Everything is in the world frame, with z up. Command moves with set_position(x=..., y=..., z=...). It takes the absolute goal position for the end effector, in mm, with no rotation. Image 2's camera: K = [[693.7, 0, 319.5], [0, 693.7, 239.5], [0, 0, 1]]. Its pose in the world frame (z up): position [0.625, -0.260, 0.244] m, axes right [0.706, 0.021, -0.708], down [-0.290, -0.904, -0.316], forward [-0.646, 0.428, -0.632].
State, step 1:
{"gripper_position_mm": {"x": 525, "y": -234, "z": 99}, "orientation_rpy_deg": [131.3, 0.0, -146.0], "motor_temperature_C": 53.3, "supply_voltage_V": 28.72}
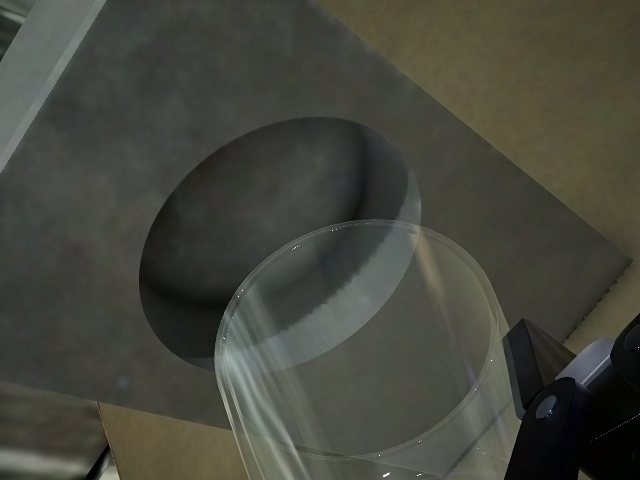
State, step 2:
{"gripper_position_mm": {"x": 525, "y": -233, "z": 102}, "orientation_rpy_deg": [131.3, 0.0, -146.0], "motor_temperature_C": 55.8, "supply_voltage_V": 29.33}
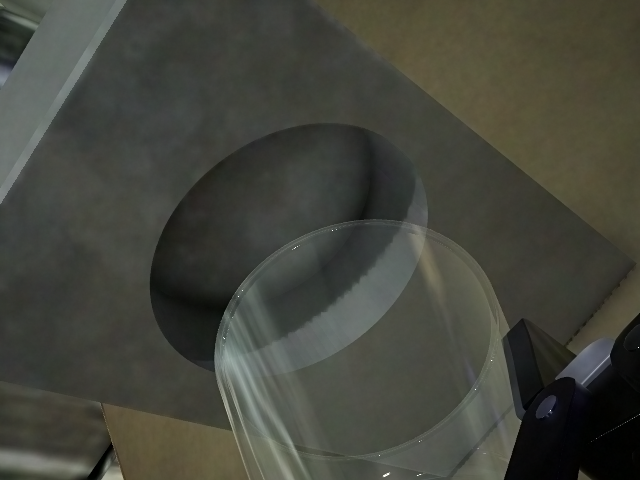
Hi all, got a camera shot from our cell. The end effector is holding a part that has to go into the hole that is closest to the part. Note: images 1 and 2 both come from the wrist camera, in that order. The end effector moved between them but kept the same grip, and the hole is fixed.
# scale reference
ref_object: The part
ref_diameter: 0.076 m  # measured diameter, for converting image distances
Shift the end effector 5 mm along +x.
set_position(x=530, y=-233, z=102)
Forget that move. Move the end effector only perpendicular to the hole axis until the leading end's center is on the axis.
set_position(x=533, y=-227, z=122)
